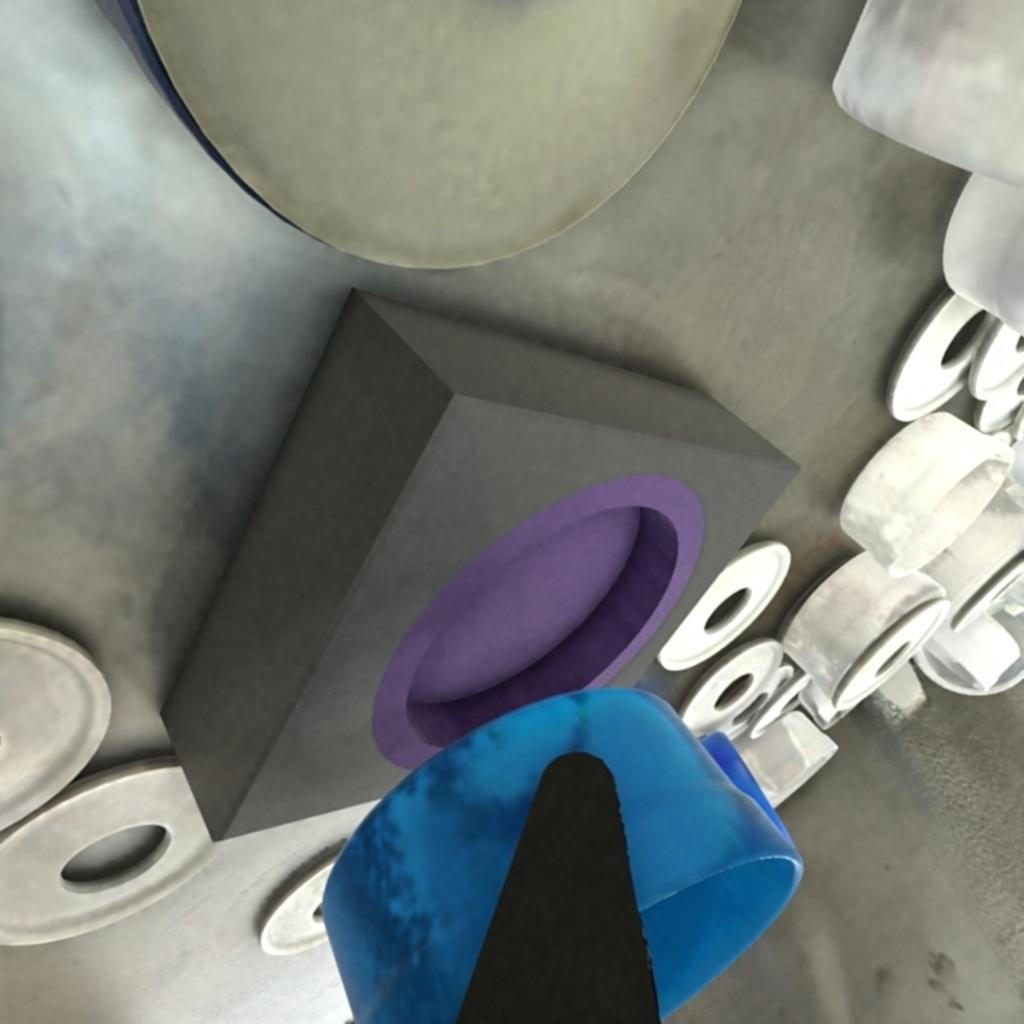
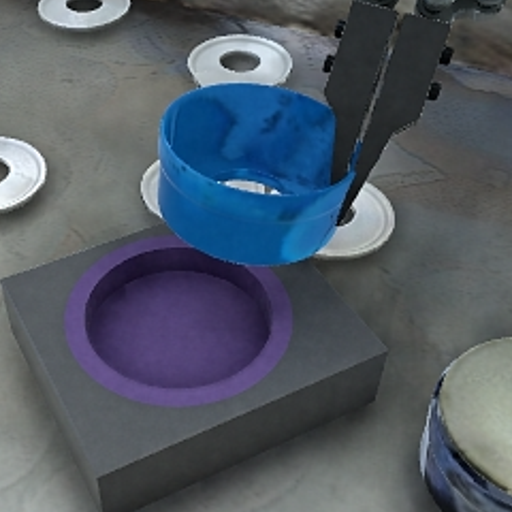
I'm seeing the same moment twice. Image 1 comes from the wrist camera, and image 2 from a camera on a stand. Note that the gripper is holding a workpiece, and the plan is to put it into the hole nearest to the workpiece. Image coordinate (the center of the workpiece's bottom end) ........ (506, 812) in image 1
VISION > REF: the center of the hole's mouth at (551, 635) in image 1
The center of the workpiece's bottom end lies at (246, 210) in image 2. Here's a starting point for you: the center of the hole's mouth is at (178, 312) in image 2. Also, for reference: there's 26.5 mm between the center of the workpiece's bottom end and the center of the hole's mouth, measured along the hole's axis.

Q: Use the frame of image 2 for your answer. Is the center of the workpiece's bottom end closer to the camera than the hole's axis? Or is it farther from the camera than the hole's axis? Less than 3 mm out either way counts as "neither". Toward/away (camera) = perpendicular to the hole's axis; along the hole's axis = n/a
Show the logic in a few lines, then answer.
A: Image 2: leading end at (246, 210), hole at (178, 312)
Image 1: leading end at (506, 812), hole at (551, 635)
Let g be the gap along the axis, d the offset away from image 2's camera, and s the offset to the right in image 2
s ≈ 21.0 mm
In image 2 it looks 31.9 mm out along the axis: 0.66 g + 0.75 d - 0.04 s = 31.9
In image 1 it looks -21.4 mm across the axis (right is positive): -1.0 d - 0.05 s = -21.4
Solving: g = 26.5 mm, d = 20.3 mm
So: farther
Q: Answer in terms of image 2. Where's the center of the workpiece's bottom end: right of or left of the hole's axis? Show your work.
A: Leading end at (246, 210), hole at (178, 312)
Gap along the axis ≈ 26.5 mm
Pushed straight in, it lands at (242, 269)
Its miss has a component of 63.2 px right
Scale that way ≈ 3.02 px/mm
Offset = 63.2 / 3.02 = 20.9 mm
So: right
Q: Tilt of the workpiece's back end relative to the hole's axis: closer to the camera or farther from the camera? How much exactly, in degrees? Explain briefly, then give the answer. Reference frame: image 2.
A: Leading end at (246, 210)
20 mm back along its center line: (257, 157)
If it were straight, that would be at (249, 159)
The difference has a component of 2.6 px farther from the camera
At about 2.08 px/mm, that's 2.6 / 2.08 = 1.2 mm
Its back end leans asin(1.2 / 20) = 3° that way, so its leading end points closer to the camera
So: 3° farther
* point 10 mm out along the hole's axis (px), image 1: (584, 674)
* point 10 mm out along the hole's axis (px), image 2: (177, 291)
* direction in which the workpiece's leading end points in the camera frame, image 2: [-0.09, 0.72, 0.69]
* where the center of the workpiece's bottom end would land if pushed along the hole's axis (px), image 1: (417, 679)
